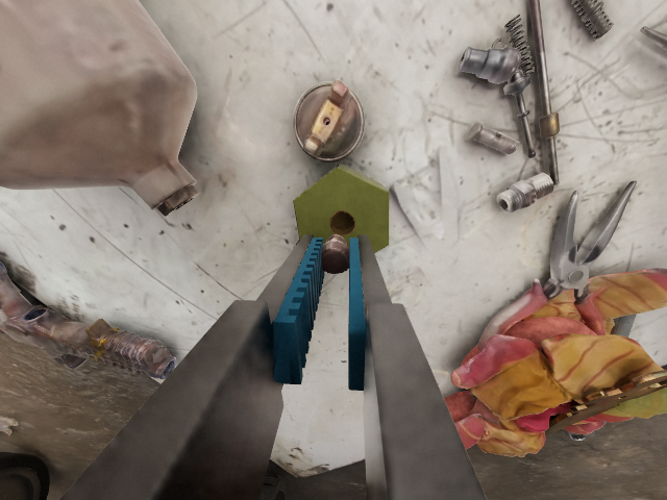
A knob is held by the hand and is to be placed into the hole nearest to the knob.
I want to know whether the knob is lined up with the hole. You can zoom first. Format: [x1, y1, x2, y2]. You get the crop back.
[270, 180, 380, 290]
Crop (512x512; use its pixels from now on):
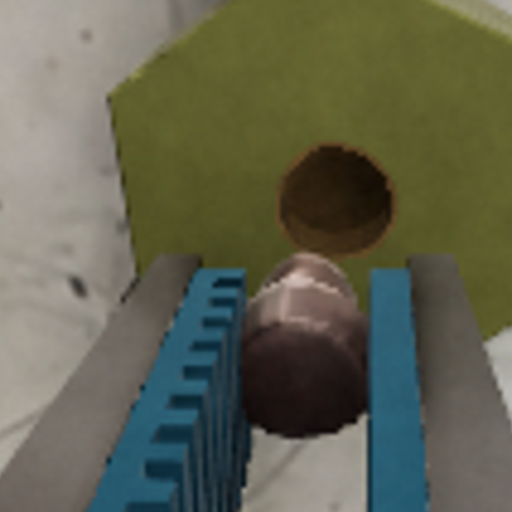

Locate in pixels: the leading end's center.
(308, 288)

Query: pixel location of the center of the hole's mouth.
(335, 203)

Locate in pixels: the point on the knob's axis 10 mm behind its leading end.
(302, 354)

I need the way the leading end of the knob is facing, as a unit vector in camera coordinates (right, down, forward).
[0.06, -0.54, 0.84]

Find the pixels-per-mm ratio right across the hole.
8.8

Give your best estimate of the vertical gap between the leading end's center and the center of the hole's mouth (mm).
29.9 mm

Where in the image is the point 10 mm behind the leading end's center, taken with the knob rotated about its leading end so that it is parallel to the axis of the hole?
(301, 337)

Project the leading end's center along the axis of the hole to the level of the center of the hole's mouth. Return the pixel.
(322, 188)

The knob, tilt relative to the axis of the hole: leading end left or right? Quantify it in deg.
left, 1 degree

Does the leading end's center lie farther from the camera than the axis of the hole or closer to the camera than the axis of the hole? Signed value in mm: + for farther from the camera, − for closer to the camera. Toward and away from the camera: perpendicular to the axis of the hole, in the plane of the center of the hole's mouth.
-1.6

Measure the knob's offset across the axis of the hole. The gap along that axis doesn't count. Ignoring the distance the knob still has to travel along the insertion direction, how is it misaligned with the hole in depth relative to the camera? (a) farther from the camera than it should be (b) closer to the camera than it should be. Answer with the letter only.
b

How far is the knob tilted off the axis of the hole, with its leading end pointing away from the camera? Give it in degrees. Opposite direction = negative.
-9
